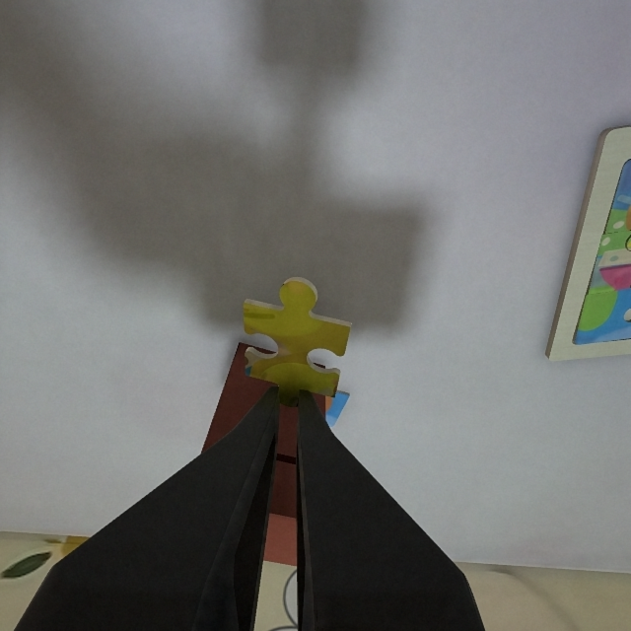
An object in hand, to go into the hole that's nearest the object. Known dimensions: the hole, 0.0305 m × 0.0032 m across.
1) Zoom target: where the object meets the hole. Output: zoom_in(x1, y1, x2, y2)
zoom_in(170, 250, 460, 540)
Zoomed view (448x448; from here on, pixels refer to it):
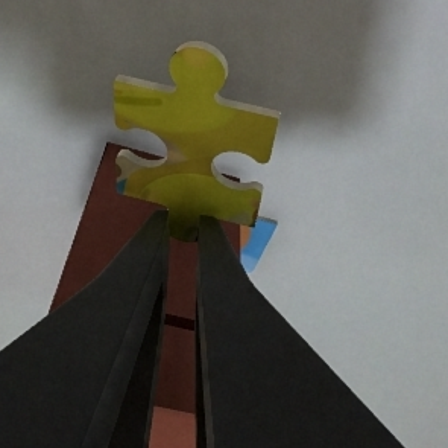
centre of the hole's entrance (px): (156, 316)
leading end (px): (183, 237)
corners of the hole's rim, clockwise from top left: (99, 298), (213, 324), (213, 335), (96, 309)
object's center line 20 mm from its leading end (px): (189, 174)
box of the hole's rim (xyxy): [96, 298, 213, 335]
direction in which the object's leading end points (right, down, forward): [-0.10, 0.77, 0.63]
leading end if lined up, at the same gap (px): (194, 227)
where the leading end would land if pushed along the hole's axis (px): (145, 327)

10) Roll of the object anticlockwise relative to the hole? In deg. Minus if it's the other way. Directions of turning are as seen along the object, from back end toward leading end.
-10

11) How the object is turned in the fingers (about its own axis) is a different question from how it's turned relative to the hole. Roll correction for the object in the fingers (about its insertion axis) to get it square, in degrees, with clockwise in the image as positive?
-13°

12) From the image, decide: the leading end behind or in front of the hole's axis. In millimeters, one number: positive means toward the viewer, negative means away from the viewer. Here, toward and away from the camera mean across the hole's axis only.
4

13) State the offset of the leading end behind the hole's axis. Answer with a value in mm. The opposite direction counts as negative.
-4

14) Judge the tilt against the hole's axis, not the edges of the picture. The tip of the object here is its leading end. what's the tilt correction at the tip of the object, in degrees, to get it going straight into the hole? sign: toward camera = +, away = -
+9°

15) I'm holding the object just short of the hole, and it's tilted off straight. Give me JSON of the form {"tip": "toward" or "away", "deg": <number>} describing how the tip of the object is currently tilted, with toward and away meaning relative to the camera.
{"tip": "away", "deg": 9}

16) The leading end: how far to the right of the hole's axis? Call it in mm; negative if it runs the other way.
-1

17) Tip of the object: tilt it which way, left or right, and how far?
11° to the left
